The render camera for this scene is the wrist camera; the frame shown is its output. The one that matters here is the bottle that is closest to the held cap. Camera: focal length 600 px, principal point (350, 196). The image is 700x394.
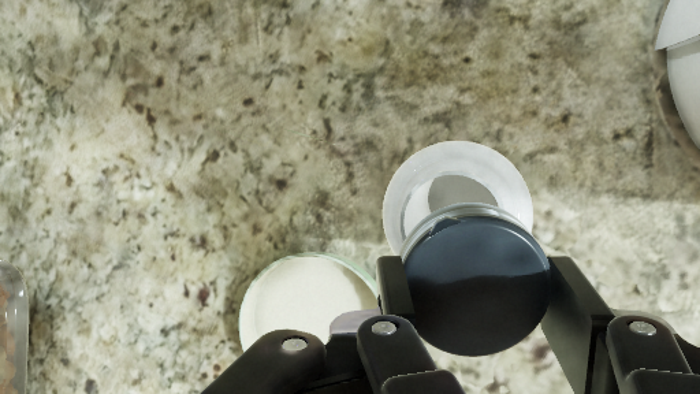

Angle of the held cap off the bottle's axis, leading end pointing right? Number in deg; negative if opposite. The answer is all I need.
-10.2

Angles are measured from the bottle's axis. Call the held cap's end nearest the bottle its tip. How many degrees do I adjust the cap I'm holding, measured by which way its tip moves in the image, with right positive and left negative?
10.2°

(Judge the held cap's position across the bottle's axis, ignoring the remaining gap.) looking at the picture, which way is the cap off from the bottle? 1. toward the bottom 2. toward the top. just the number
1

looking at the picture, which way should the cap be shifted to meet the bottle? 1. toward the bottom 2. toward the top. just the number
2

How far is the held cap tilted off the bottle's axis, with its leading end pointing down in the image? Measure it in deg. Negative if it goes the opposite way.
-11.7

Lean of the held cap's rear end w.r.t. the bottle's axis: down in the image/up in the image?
down
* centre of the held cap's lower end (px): (467, 270)
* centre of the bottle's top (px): (452, 223)
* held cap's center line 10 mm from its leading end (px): (473, 284)
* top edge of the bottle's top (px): (453, 170)
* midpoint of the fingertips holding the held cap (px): (469, 288)
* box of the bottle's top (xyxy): [400, 170, 506, 275]
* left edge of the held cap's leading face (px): (396, 272)

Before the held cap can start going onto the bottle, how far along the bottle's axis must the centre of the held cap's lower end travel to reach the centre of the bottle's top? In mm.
Hard to tell from nearly end-on: about 0 to 18 mm. A side view would help.
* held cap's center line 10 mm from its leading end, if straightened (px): (466, 277)
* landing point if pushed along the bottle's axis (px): (468, 263)
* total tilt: 15.6°
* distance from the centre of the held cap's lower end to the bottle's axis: 12.9 mm
